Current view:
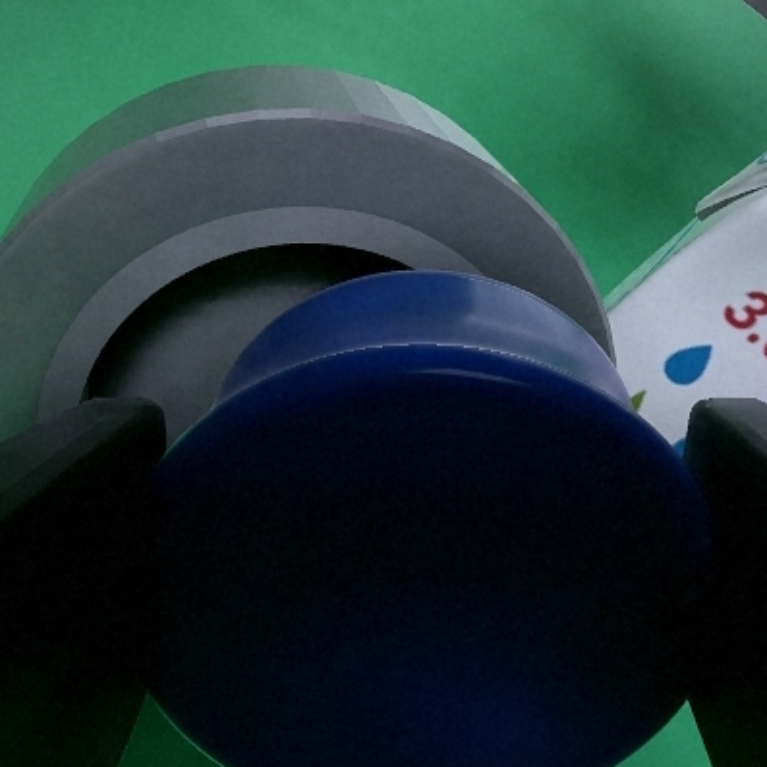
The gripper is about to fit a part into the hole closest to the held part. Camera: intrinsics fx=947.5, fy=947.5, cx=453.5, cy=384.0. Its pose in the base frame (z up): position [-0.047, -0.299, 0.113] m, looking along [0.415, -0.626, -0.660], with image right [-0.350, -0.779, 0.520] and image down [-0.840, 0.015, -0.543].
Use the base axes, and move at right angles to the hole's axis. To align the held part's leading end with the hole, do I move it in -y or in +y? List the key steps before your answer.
Move right ≈ -11.3 mm, along [-0.09, -0.82, 0.56]
Move away from the camera ≈ -1.1 mm, along [-0.56, -0.42, -0.71]
y: -11.3 × -0.82 + -1.1 × -0.42 = 9.7 mm
So: +y
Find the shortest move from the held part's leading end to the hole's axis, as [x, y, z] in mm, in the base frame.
[1.6, 9.8, -5.5]
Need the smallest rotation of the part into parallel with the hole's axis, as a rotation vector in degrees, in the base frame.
[6, 4, 8]
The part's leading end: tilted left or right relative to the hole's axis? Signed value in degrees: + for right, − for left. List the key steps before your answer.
Leading end at x=424, y=466
20 mm back along its center line: x=423, y=604
If it were straight, that would be at x=470, y=597
The difference has a component of 47.1 px left
At about 12.24 px/mm, that's 47.1 / 12.24 = 3.8 mm
Its back end leans asin(3.8 / 20) = 11° that way, so its leading end points right
So: 11
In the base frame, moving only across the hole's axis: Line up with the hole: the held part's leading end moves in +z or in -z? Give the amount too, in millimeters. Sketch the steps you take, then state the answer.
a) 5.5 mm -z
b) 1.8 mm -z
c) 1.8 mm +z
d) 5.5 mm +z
Move right ≈ -11.3 mm, along [-0.09, -0.82, 0.56]
Move away from the camera ≈ -1.1 mm, along [-0.56, -0.42, -0.71]
z: -11.3 × 0.56 + -1.1 × -0.71 = -5.5 mm
So: a
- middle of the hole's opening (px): x=305, y=448
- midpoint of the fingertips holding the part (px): x=424, y=483
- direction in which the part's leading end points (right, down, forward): [-0.02, -0.49, 0.87]
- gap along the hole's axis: 7.2 mm
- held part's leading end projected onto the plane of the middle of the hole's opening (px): x=411, y=430
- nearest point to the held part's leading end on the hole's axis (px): x=311, y=486
